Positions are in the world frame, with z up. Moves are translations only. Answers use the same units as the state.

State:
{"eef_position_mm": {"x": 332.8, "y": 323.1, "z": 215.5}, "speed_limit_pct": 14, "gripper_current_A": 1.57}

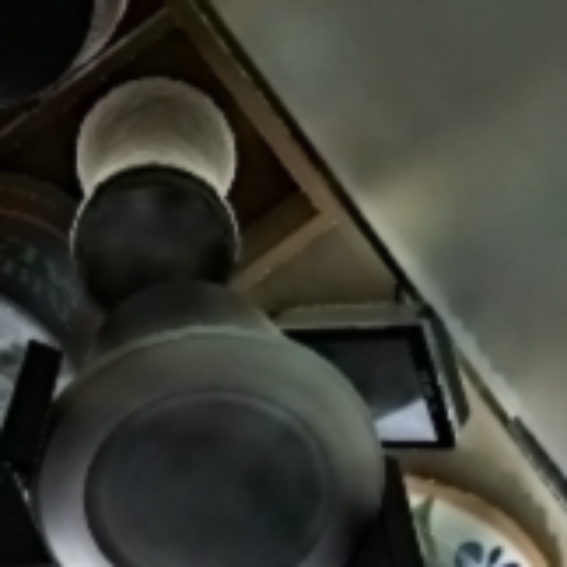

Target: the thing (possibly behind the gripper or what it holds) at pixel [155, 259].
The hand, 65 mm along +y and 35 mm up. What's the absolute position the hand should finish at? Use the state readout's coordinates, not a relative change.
{"x": 332.8, "y": 388.1, "z": 250.5}
